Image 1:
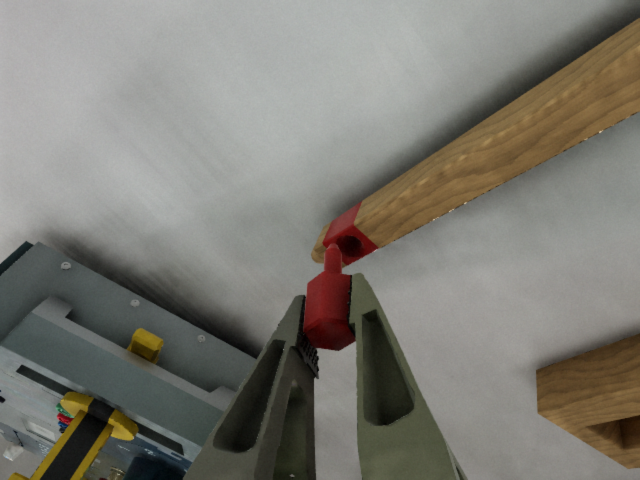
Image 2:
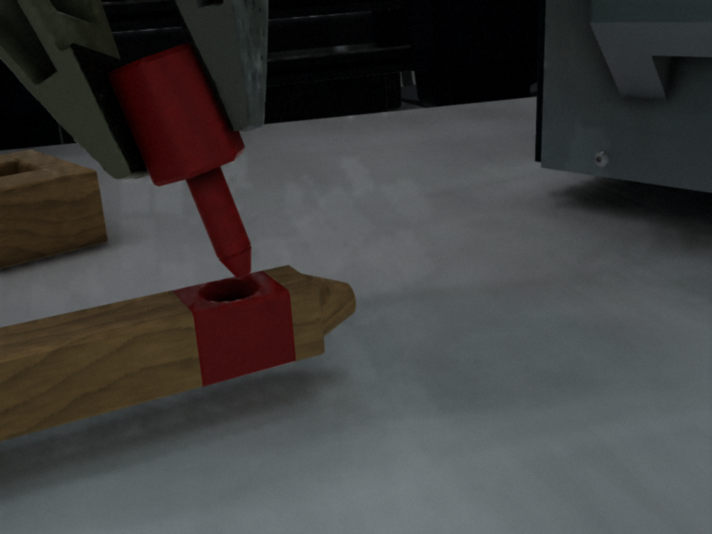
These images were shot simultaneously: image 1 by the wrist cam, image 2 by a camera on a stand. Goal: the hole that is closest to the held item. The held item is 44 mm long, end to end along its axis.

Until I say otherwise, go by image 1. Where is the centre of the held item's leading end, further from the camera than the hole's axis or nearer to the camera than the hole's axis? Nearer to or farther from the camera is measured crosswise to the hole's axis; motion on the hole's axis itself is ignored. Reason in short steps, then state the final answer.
Image 1: leading end at (333, 245), hole at (350, 246)
Image 2: leading end at (243, 275), hole at (229, 290)
Let g be the gap along the axis, d the offset away from image 1's camera, and s the offset to the right in image 1
s ≈ -6.7 mm
In image 1 it looks 2.2 mm out along the axis: 0.73 g + 0.68 d + 0.02 s = 2.2
In image 2 it looks 3.2 mm across the axis (right is positive): 0.71 d - 0.7 s = 3.2
Solving: g = 5.2 mm, d = -2.1 mm
=> Nearer
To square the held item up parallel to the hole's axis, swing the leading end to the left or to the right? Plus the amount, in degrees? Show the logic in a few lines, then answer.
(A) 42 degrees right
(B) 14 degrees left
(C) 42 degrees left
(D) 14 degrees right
Leading end at (333, 245)
30 mm back along its center line: (331, 303)
If it were straight, that would be at (309, 303)
The difference has a component of 21.1 px to the right
At about 2.81 px/mm, that's 21.1 / 2.81 = 7.5 mm
Its tail end leans asin(7.5 / 30) = 14° that way, so its leading end points to the left
=> D
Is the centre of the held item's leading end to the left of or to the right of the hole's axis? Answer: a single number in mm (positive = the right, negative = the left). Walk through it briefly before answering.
Leading end at (333, 245), hole at (350, 246)
Gap along the axis ≈ 5.0 mm
Pushed straight in, it lands at (336, 237)
Its miss has a component of 16.0 px to the left
Scale that way ≈ 2.41 px/mm
Offset = 16.0 / 2.41 = 6.6 mm
=> -6.6
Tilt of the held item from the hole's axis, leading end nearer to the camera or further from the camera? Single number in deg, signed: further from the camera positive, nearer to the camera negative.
7
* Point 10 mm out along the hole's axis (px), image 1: (343, 263)
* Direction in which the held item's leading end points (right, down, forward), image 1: [0.04, -0.67, 0.74]
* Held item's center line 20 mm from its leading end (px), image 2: (205, 179)
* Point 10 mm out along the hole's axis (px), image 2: (223, 243)
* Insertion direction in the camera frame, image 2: [0.06, 0.94, 0.33]
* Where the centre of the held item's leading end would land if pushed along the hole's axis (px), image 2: (246, 298)
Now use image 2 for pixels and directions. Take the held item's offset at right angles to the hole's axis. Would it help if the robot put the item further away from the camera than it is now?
Yes
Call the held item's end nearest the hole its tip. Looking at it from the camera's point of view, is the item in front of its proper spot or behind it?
front
